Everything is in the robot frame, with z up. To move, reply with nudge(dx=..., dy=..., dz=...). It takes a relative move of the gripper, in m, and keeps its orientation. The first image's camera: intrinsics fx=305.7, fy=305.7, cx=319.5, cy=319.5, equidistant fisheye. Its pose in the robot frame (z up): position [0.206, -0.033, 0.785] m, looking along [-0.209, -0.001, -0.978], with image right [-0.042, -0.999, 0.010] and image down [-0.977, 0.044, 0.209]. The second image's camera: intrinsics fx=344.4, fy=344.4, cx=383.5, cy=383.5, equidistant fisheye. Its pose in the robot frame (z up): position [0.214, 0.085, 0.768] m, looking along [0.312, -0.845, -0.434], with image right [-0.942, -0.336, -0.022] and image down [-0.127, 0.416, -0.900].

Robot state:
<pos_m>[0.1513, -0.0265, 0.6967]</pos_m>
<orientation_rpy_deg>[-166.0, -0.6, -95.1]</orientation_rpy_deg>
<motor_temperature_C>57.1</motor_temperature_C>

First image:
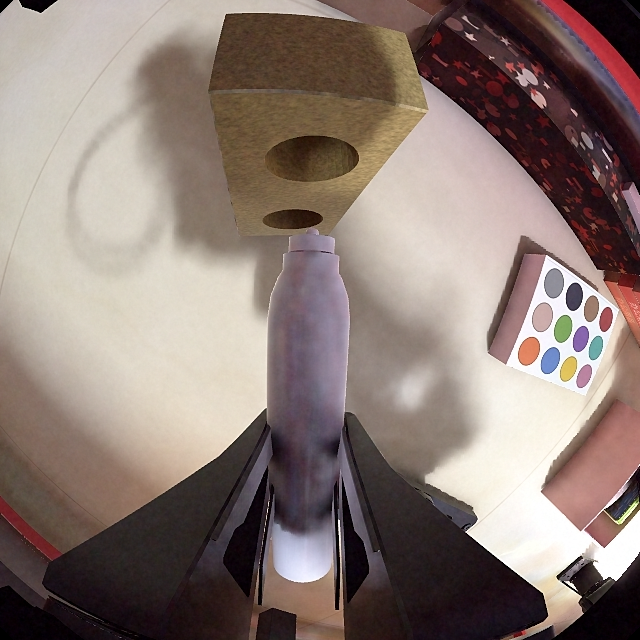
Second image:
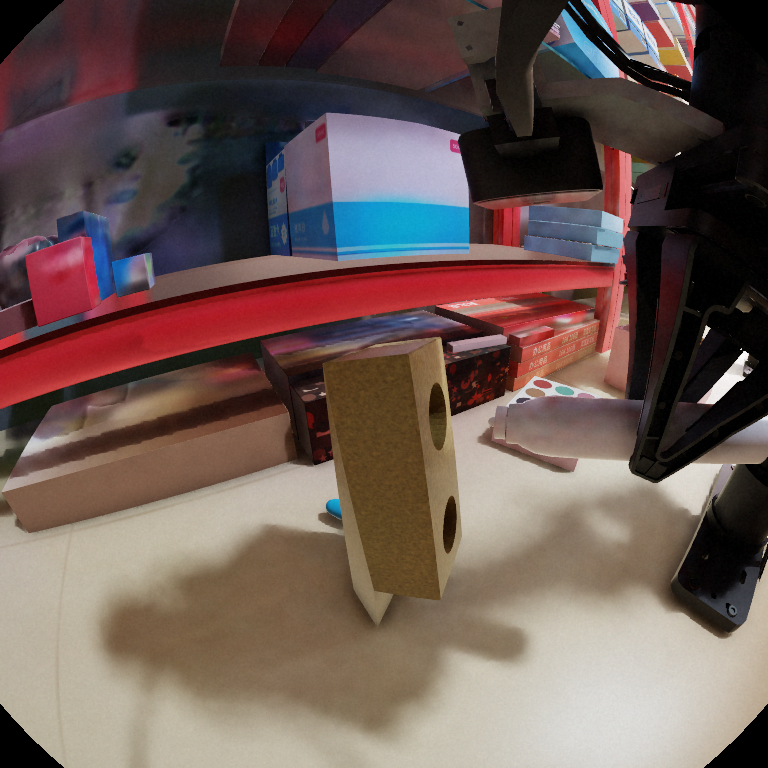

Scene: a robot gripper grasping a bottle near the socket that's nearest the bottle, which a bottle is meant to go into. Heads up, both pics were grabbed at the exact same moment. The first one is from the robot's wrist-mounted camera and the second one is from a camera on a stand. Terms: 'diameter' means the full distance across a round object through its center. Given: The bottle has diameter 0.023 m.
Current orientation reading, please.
[-166.0, -0.6, -95.1]
